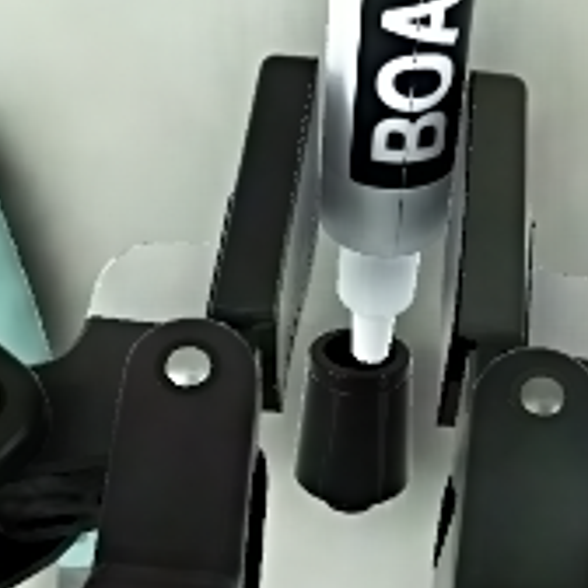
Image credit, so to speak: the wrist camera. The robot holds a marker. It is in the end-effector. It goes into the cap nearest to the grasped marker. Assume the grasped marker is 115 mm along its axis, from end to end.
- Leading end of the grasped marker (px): (370, 355)
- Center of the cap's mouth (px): (360, 351)
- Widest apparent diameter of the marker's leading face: 37 px
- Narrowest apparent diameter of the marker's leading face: 25 px
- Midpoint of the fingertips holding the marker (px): (391, 123)
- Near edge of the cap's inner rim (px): (358, 369)
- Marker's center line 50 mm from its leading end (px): (398, 41)
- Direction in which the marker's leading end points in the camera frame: [-0.08, 0.87, 0.48]
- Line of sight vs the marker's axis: 47°
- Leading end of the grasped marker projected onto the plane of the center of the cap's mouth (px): (368, 372)
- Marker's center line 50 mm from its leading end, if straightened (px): (396, 11)
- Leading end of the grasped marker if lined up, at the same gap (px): (361, 334)

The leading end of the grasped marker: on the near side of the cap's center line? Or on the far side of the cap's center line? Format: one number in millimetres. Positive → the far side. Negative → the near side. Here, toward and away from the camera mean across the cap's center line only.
-5.9

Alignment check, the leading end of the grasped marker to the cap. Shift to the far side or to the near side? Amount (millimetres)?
Far side, 5.9 mm

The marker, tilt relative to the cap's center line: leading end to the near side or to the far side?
Far side
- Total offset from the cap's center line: 6.1 mm
